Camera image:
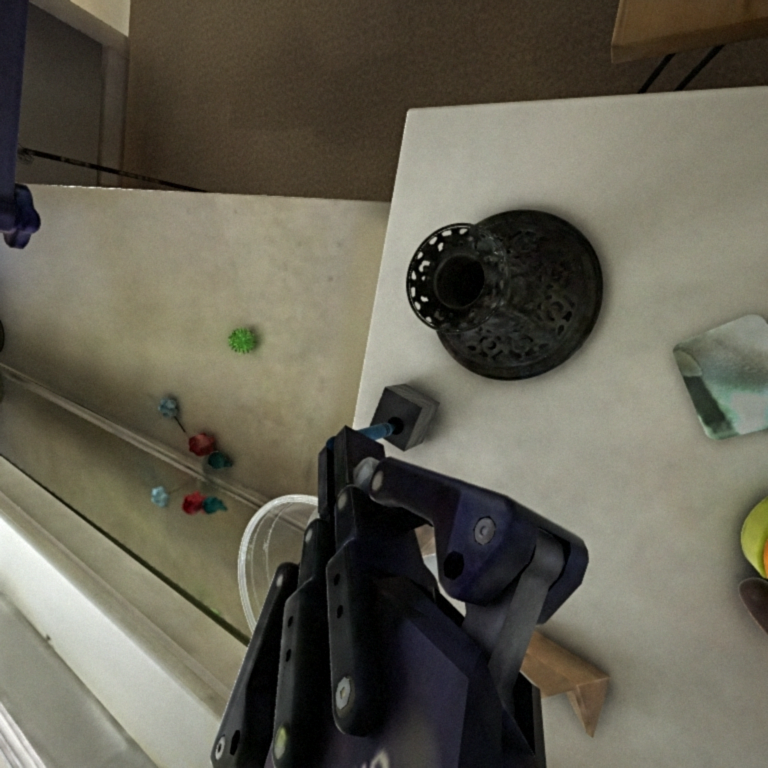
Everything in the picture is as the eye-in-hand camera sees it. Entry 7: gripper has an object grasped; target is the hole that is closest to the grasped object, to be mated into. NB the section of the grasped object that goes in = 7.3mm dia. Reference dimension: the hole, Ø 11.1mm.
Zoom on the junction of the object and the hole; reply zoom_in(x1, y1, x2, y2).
zoom_in(330, 370, 430, 470)
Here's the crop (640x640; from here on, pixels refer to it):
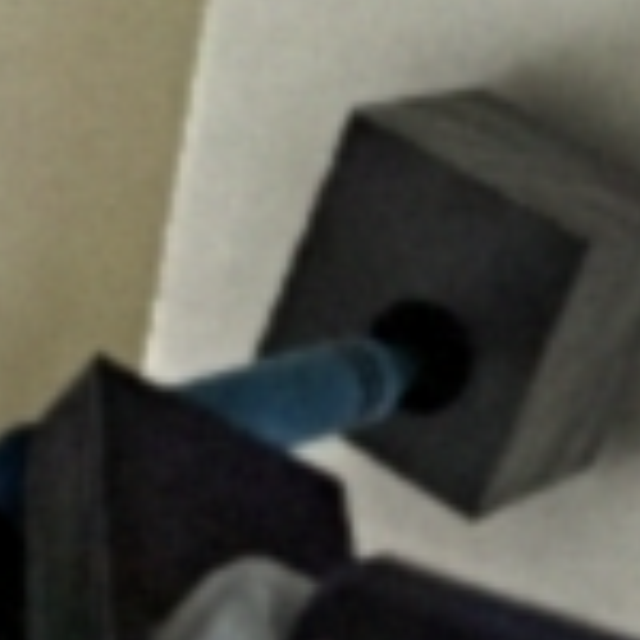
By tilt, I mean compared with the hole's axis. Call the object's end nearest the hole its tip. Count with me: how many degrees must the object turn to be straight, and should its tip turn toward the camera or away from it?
11 degrees, toward the camera.
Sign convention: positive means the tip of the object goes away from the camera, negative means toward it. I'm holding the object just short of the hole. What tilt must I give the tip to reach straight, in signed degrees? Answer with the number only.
-11
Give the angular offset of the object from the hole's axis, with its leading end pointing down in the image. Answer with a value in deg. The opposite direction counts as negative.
0
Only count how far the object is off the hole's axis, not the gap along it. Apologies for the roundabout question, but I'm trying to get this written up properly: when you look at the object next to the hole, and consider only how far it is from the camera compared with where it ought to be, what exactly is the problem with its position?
It's too far from the camera
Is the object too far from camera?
Yes
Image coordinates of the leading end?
x=401, y=366
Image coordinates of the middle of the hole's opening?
x=418, y=356
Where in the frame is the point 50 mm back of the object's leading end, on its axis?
x=197, y=430
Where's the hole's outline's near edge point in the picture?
x=467, y=339
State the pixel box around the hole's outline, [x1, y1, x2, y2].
[366, 298, 470, 415]
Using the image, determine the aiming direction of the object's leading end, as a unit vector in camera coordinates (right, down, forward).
[0.33, 0.00, 0.94]
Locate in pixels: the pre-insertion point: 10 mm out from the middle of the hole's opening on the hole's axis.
x=365, y=374
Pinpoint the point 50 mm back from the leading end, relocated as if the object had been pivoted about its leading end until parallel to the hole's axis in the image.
x=94, y=471
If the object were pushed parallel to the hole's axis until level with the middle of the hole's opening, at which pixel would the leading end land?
x=403, y=365
